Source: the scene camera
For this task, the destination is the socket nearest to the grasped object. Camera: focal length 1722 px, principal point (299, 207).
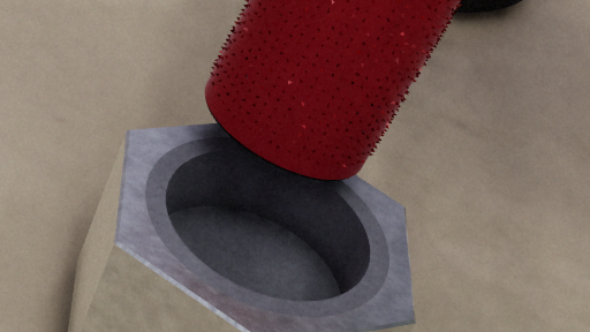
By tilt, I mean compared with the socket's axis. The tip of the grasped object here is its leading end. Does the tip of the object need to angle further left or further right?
Further right

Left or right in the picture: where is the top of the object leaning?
Right

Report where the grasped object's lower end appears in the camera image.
(283, 127)

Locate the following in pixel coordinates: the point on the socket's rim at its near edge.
(241, 286)

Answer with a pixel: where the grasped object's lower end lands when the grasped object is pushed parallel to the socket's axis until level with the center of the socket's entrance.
(272, 150)

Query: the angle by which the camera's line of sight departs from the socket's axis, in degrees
53°

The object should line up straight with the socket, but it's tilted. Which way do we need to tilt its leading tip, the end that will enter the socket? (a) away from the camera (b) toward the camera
a

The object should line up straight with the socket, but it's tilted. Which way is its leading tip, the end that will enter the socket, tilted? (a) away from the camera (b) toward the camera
b

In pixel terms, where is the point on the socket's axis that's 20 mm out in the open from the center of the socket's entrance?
(303, 150)

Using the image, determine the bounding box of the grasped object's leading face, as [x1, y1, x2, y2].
[202, 74, 361, 183]

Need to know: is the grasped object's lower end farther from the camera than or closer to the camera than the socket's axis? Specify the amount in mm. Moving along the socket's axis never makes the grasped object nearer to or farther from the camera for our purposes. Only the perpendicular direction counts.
farther, 24 mm

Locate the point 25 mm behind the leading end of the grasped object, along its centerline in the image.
(335, 32)

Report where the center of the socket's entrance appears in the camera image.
(269, 222)

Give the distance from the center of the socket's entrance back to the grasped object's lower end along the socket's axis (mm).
7 mm
